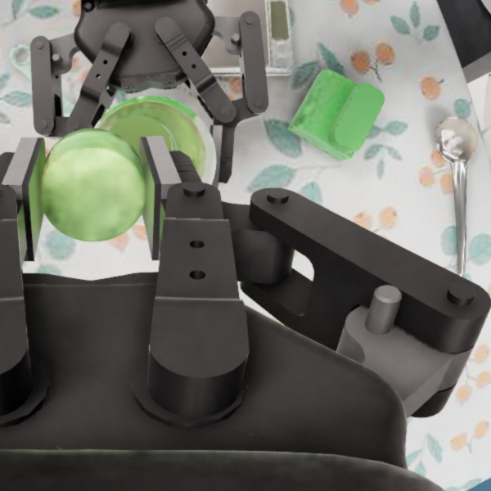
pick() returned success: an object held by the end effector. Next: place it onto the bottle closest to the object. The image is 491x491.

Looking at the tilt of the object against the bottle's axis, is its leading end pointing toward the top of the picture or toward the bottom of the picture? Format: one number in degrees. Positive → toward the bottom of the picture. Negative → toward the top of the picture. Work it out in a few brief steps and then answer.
Leading end at (92, 174)
10 mm back along its center line: (92, 187)
If it were straight, that would be at (85, 173)
The difference has a component of 14.3 px toward the bottom of the picture
At about 3.44 px/mm, that's 14.3 / 3.44 = 4.2 mm
Its tail end leans asin(4.2 / 10) = 25° that way, so its leading end points toward the top of the picture
=> -25
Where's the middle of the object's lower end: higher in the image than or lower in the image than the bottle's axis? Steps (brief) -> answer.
Leading end at (92, 174), bottle at (137, 148)
Gap along the axis ≈ 31.6 mm
Pushed straight on, it lands at (110, 178)
Its miss has a component of 29.7 px toward the bottom of the picture
Scale that way ≈ 2.7 px/mm
Offset = 29.7 / 2.7 = 11.0 mm
=> lower
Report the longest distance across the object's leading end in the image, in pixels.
99 px
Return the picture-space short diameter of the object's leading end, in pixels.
90 px
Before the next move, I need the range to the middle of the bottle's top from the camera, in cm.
18.7 cm
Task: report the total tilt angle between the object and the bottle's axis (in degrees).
27 deg
